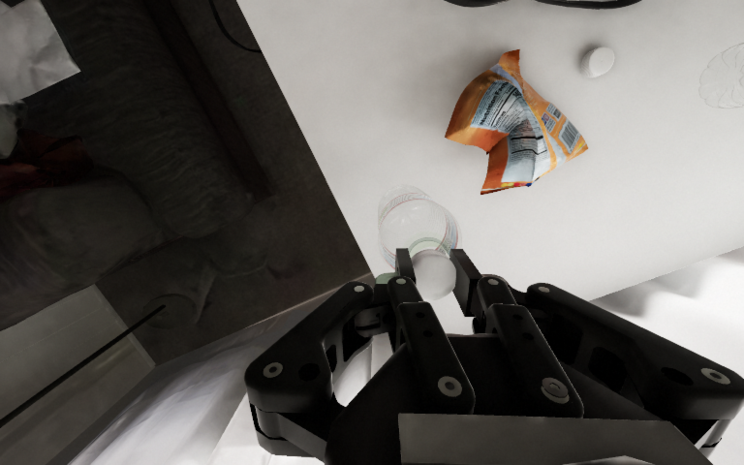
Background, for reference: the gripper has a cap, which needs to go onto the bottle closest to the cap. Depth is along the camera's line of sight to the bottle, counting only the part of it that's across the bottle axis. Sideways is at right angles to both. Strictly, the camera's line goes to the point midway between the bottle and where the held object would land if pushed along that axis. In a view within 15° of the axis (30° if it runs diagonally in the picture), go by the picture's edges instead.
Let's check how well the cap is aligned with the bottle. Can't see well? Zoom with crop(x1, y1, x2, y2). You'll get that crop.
crop(370, 220, 480, 330)
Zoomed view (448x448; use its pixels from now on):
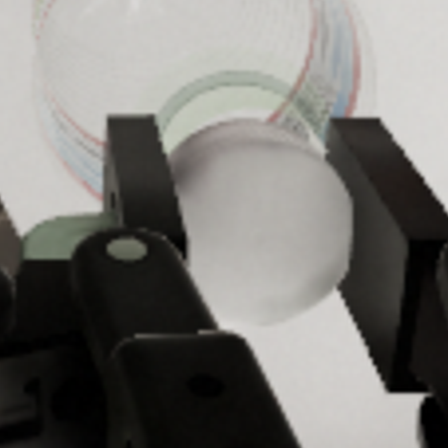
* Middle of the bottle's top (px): (236, 159)
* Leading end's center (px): (242, 211)
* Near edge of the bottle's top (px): (200, 80)
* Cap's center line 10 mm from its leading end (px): (256, 234)
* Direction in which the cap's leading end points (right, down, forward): [0.01, -0.18, 0.98]
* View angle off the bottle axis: 22.9 degrees
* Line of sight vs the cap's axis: 21.0 degrees
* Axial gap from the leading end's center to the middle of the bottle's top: 14.0 mm
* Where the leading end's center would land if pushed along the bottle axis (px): (226, 174)

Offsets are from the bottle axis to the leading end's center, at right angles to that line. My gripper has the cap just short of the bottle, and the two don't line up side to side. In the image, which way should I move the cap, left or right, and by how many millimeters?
Right, 2.3 mm

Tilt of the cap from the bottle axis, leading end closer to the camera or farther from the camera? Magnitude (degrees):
Farther, 4.4 degrees

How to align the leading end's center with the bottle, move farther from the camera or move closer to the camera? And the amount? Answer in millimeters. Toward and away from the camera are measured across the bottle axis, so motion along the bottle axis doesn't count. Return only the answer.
Closer, 1.7 mm

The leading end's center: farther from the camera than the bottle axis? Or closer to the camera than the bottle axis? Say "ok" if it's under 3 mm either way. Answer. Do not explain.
ok
